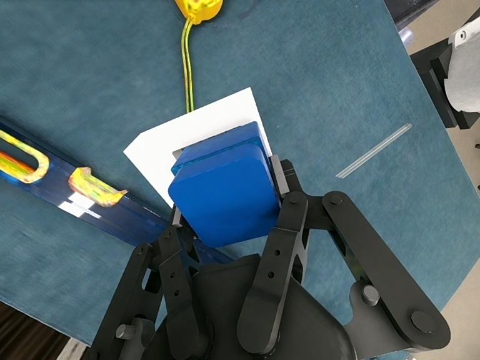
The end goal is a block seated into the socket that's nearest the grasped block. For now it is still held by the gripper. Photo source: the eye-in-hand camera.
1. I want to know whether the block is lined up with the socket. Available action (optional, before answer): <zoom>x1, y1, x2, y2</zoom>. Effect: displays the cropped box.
<zoom>90, 40, 310, 260</zoom>
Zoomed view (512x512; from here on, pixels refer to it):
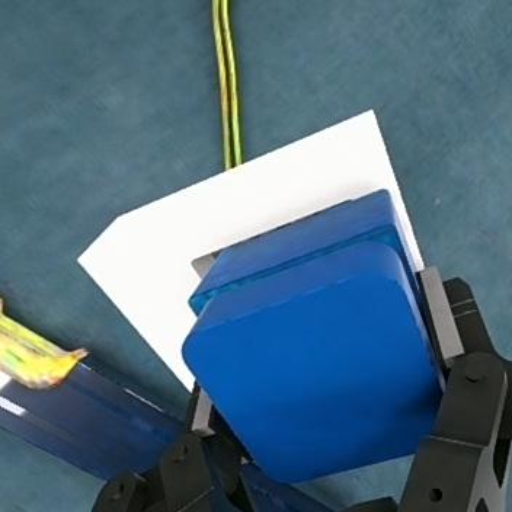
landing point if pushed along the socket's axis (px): (335, 290)
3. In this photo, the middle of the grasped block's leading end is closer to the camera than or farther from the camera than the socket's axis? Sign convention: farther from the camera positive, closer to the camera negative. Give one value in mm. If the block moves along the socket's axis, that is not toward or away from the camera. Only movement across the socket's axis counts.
-5.8
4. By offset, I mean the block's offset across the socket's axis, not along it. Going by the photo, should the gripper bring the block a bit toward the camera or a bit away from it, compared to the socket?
A bit away from the camera, 5.8 mm.
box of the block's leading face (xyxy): [218, 186, 441, 383]
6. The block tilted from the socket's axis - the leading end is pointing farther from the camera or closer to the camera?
farther
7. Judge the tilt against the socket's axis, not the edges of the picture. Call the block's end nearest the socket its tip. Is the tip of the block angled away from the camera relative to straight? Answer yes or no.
yes
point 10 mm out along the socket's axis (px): (304, 317)
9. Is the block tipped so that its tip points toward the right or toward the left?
Its tip points toward the right.
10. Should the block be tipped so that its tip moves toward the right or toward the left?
Its tip should move toward the left.
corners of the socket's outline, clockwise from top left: (188, 261), (353, 197), (408, 337), (270, 380)
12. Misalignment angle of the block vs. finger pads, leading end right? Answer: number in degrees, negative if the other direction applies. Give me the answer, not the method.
0
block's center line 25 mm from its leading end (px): (331, 335)
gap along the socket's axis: 5.2 mm
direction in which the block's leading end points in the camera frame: [0.03, -0.53, 0.85]
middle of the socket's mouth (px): (306, 301)
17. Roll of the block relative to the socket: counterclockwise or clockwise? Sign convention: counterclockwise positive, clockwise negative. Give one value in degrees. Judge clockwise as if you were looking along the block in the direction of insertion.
1
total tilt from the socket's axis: 6°
